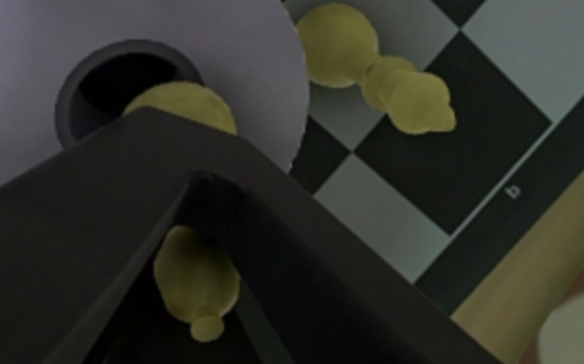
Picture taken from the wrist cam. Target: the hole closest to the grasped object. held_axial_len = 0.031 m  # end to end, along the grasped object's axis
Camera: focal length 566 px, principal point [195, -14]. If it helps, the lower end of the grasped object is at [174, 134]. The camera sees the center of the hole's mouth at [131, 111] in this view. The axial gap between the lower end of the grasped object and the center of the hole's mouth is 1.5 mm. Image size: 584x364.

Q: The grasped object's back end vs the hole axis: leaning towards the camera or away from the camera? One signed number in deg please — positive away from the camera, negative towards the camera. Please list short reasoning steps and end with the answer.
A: Leading end at [174, 134]
30 mm back along its center line: [192, 313]
If it were straight, that would be at [215, 283]
The difference has a component of 24.5 px away from the camera
At about 9.86 px/mm, that's 24.5 / 9.86 = 2.5 mm
Its back end leans asin(2.5 / 30) = 5° that way, so its leading end points towards the camera
Answer: 5
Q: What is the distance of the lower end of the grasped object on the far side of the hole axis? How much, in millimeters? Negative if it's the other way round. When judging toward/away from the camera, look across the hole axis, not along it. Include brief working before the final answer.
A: Leading end at [174, 134], hole at [131, 111]
Gap along the axis ≈ 1.5 mm
Pushed straight in, it lands at [173, 129]
Its miss has a component of 27.3 px away from the camera
Scale that way ≈ 6.66 px/mm
Offset = 27.3 / 6.66 = 4.1 mm
Answer: 4.1
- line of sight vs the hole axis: 23°
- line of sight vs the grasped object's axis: 31°
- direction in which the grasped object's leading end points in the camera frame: [-0.09, -0.28, 0.96]
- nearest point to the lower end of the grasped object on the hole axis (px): [132, 115]
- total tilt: 7°
